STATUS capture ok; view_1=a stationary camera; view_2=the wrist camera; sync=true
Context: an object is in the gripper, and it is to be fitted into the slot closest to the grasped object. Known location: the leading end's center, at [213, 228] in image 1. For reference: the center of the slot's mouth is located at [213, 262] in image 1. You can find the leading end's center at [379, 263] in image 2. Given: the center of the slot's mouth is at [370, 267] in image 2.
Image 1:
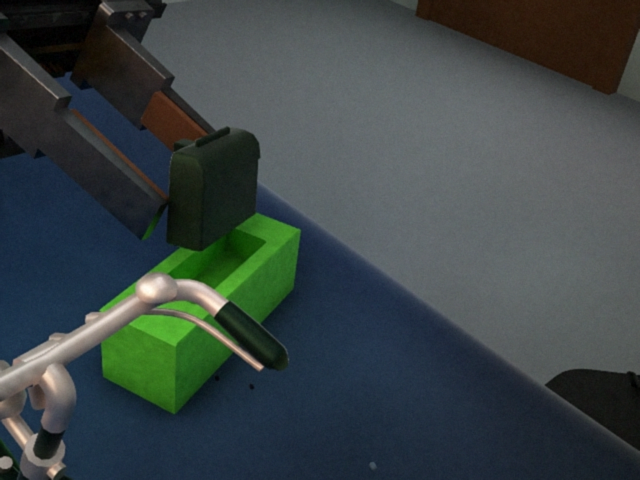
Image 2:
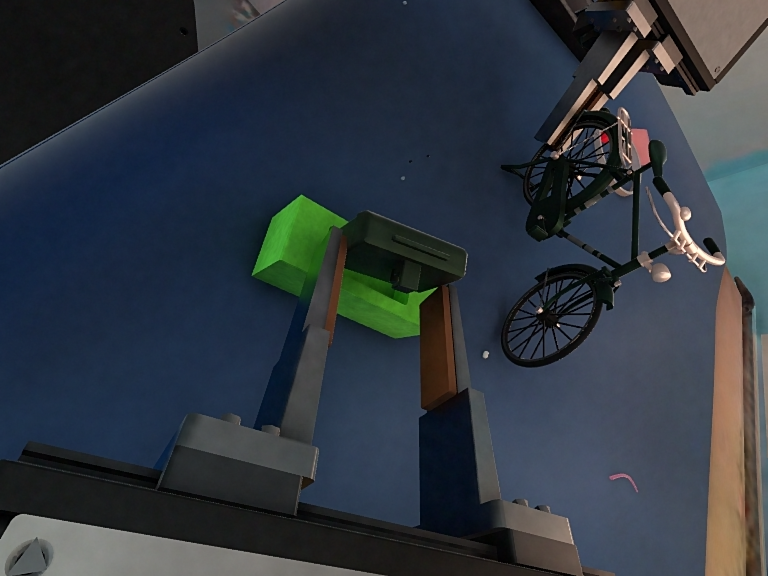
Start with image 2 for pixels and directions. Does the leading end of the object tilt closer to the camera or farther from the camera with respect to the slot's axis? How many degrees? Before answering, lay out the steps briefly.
If it were straight, the object would be seen about 40° from end-on
It's seen about 30° from end-on
Its tail end leans 40 - 30 = 10° closer to the camera, so its leading end points farther from the camera
So: Farther, 10°
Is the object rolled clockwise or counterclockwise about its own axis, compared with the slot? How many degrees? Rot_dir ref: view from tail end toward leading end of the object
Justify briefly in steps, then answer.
Across its leading end, its midline runs from [376, 279] to [382, 248]
Matched to the slot, that would run from [374, 278] to [383, 248]
So it's rolled about 5° counterclockwise
So: Counterclockwise, 5°
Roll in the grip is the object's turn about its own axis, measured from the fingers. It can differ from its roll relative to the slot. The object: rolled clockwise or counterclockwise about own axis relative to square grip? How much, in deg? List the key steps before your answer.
Across its leading end, its midline runs from [376, 279] to [382, 248]
Square in the fingers, that would run from [374, 278] to [383, 248]
So it's rolled about 7° counterclockwise
So: Counterclockwise, 7°
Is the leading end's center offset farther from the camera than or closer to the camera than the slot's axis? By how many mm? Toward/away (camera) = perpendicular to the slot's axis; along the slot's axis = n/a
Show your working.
Image 2: leading end at [379, 263], slot at [370, 267]
Image 1: leading end at [213, 228], slot at [213, 262]
Let g be the gap along the axis, d the offset away from image 2's camera, and s the offset downward in image 2
s ≈ -0.2 mm
In image 2 it looks 3.8 mm out along the axis: 0.62 g + 0.78 d = 3.8
In image 1 it looks 11.9 mm out along the axis: 0.81 g - 0.58 d - 0.1 s = 11.9
Solving: g = 11.6 mm, d = -4.3 mm
So: Closer, 4.3 mm
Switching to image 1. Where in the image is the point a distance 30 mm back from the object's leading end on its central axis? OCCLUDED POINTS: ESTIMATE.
[219, 146]
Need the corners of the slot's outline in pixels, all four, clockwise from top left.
[151, 286], [228, 225], [267, 241], [195, 305]
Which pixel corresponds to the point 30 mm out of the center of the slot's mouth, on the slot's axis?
[217, 189]
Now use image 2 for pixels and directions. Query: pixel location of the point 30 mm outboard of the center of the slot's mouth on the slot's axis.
[416, 249]
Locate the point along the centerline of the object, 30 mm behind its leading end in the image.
[418, 243]
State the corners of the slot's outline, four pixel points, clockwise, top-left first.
[330, 224], [413, 271], [406, 306], [318, 262]
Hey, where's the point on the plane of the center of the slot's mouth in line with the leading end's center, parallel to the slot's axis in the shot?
[362, 269]
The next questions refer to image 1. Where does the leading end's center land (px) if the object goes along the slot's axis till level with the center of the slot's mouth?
[212, 255]
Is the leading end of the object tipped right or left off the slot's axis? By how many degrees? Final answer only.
Left, 1°
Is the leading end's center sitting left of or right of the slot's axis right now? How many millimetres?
Left, 0.5 mm
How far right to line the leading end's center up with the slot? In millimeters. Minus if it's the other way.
0.5
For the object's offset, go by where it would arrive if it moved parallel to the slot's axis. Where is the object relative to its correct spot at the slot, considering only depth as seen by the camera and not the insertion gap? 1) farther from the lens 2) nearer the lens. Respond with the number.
1
